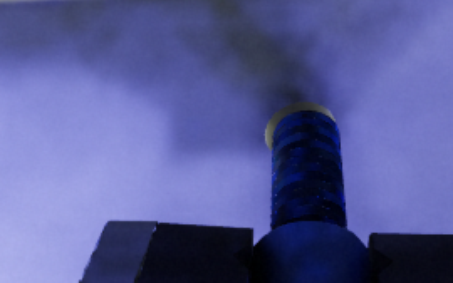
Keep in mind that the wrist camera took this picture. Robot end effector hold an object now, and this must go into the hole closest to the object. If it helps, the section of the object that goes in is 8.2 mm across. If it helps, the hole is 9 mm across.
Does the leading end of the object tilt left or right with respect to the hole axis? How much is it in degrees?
11° right

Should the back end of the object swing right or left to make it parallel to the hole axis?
right

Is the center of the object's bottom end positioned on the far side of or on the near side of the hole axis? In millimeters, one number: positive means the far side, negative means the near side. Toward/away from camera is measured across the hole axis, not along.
-2.5
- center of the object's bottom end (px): (306,133)
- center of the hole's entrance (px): (300,132)
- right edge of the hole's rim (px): (334,121)
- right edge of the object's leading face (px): (339,127)
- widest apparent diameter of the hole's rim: 70 px
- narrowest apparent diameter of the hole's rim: 56 px
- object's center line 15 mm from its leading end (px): (307,227)
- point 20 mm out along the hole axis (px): (335,252)
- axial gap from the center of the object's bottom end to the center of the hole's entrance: 3.6 mm
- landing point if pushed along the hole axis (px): (300,115)
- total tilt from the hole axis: 11°
